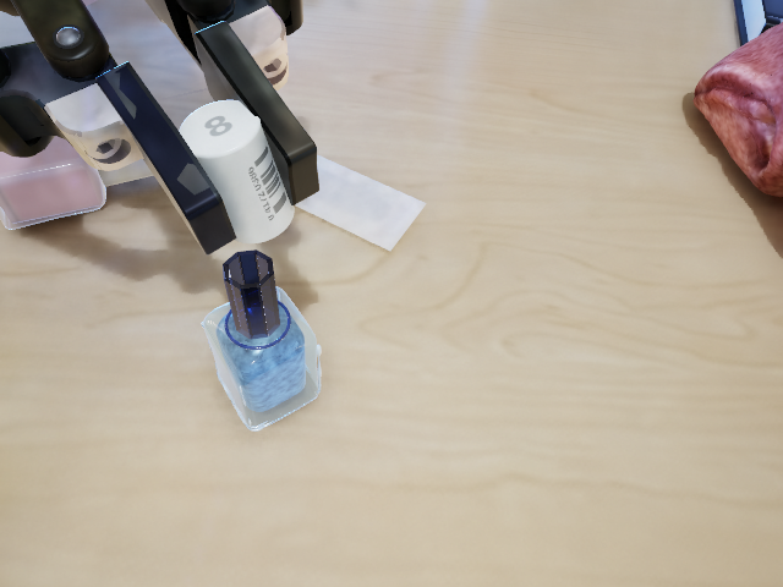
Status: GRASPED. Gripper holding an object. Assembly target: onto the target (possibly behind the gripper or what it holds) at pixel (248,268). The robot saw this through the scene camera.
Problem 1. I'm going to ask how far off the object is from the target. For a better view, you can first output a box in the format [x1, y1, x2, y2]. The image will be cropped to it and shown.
[110, 100, 350, 340]
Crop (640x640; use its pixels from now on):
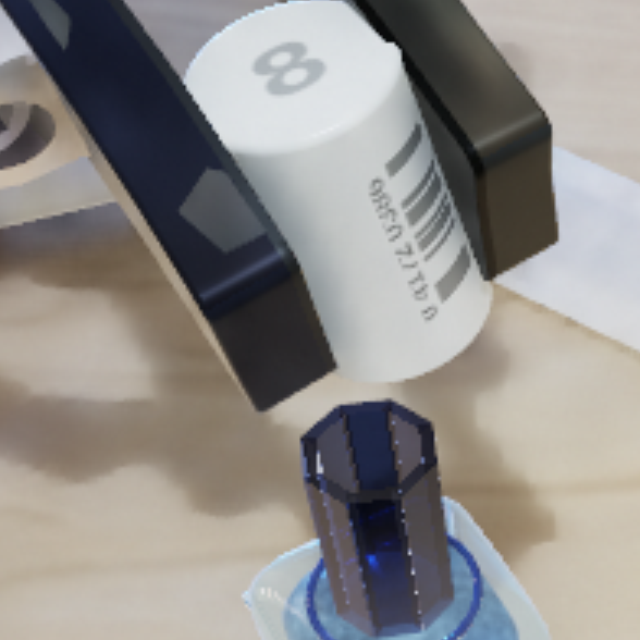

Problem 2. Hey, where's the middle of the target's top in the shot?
(369, 450)

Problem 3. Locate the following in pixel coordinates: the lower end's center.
(396, 308)

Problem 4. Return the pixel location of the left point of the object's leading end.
(301, 333)

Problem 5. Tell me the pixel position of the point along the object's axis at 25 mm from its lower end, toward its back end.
(299, 95)

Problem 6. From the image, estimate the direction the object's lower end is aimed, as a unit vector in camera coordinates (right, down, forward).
[0.10, 0.54, 0.84]

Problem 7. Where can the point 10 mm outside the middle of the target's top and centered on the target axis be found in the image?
(356, 380)

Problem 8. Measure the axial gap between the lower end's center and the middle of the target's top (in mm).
15 mm

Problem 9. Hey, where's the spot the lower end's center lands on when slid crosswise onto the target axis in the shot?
(349, 342)

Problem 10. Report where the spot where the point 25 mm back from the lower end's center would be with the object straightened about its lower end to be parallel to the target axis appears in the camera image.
(364, 77)

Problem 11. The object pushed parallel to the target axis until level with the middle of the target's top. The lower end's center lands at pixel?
(412, 416)

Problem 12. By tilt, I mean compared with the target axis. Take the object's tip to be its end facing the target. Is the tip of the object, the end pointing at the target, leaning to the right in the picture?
Yes

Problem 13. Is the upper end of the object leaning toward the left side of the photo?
Yes

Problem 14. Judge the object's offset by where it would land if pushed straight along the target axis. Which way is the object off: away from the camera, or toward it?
away

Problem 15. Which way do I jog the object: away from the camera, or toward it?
toward

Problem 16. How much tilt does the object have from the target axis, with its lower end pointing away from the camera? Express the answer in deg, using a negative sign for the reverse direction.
2
